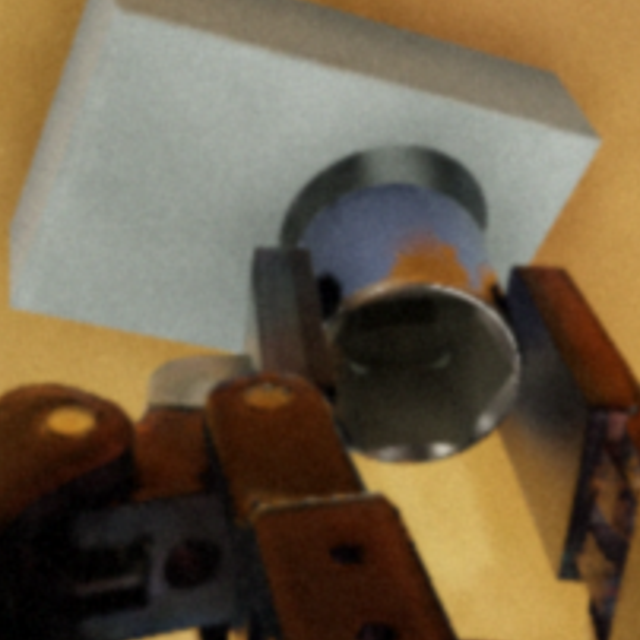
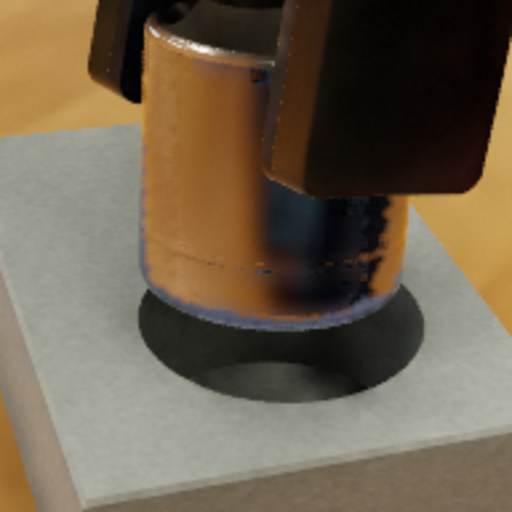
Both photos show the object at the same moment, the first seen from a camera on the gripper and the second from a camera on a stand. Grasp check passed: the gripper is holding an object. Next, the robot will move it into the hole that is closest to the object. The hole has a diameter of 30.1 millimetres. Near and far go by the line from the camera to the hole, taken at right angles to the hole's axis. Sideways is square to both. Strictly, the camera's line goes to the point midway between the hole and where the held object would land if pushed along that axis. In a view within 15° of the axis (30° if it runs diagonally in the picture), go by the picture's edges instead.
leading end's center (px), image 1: (388, 263)
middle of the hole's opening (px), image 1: (384, 234)
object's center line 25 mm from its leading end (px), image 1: (409, 365)
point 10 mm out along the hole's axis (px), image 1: (401, 277)
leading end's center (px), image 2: (270, 285)
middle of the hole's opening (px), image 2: (282, 317)
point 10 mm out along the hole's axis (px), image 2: (286, 236)
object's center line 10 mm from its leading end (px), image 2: (275, 194)
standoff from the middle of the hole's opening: 4.5 mm
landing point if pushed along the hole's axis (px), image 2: (268, 321)
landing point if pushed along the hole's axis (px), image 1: (381, 244)
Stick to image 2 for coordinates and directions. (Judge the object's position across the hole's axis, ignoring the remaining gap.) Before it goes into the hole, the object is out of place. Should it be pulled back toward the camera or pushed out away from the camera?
Pushed out
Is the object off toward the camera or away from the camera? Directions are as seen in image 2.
toward the camera
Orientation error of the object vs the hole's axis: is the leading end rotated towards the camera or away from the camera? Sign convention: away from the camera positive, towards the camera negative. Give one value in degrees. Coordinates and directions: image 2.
-11
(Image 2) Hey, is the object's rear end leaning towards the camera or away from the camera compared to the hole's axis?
away
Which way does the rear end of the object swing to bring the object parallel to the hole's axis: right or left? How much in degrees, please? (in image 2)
0°
